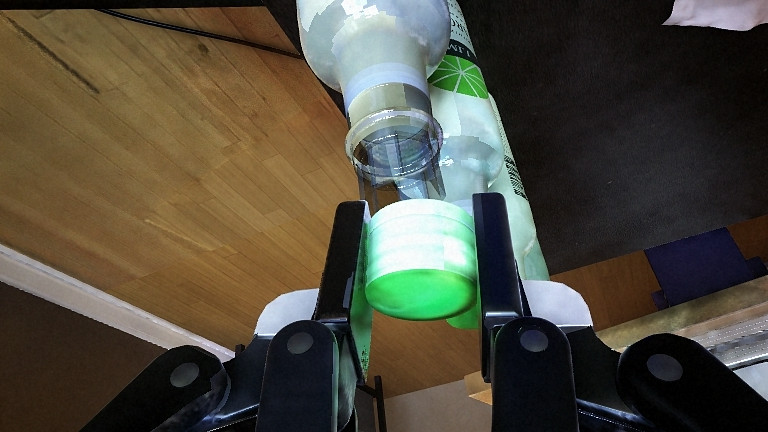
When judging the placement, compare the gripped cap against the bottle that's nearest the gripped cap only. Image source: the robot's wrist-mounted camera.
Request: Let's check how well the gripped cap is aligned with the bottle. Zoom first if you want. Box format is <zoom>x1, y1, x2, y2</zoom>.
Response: <zoom>320, 140, 550, 370</zoom>
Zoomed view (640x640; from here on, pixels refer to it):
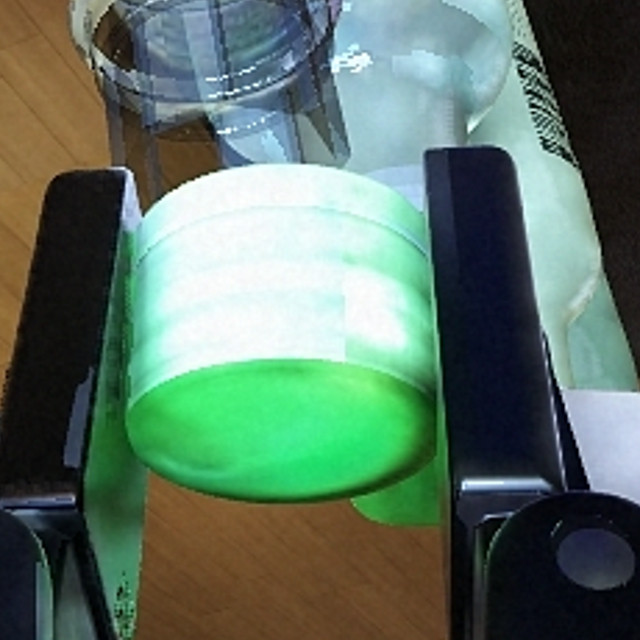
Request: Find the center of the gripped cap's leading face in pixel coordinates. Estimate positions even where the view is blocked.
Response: [282, 251]
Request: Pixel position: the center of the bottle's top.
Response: [232, 169]
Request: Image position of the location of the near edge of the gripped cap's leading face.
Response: [268, 161]
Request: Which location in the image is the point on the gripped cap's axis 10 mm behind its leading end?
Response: [283, 354]
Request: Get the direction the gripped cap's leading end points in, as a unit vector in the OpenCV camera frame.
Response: [0.03, -0.82, 0.57]
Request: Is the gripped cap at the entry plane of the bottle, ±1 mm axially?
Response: no
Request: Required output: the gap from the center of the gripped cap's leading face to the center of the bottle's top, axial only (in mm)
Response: 7.4
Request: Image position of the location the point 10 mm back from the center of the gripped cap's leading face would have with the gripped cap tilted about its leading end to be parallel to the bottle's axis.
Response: [301, 354]
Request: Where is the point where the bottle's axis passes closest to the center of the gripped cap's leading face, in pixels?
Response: [244, 240]
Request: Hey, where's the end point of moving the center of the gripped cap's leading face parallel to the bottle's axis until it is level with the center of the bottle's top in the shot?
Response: [269, 181]
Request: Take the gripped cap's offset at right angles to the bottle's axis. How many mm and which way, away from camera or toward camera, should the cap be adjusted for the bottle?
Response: 2.7 mm toward the camera.
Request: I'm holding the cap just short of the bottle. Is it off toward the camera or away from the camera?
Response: It's off away from the camera.
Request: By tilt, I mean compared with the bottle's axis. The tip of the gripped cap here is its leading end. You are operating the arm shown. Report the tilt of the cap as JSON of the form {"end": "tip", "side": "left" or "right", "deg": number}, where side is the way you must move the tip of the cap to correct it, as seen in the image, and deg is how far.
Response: {"end": "tip", "side": "left", "deg": 8}
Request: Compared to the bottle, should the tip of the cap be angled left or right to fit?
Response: Left.
